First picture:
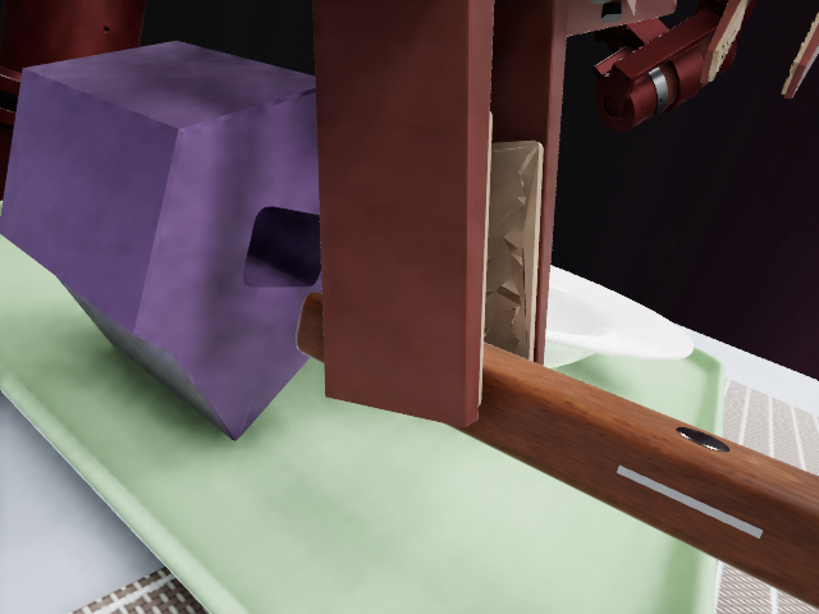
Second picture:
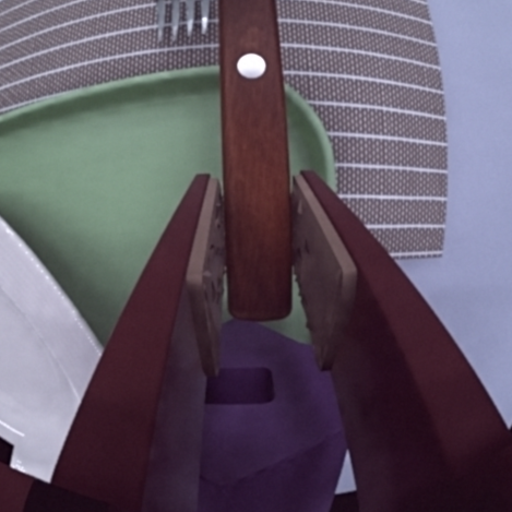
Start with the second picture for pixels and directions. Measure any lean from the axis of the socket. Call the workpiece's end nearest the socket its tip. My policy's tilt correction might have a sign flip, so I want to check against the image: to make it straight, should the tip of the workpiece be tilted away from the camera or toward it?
The tip should be tilted toward the camera.

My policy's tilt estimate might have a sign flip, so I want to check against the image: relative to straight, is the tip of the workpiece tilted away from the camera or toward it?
The tip is tilted away from the camera.

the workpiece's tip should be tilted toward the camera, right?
yes

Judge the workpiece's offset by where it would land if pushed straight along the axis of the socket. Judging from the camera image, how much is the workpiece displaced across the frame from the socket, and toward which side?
8.6 mm toward the right

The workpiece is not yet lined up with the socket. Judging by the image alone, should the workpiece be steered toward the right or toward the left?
Toward the left

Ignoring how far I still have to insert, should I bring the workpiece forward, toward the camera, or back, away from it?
I should bring it forward.

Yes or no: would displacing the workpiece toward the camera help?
Yes

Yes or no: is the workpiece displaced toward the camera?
No
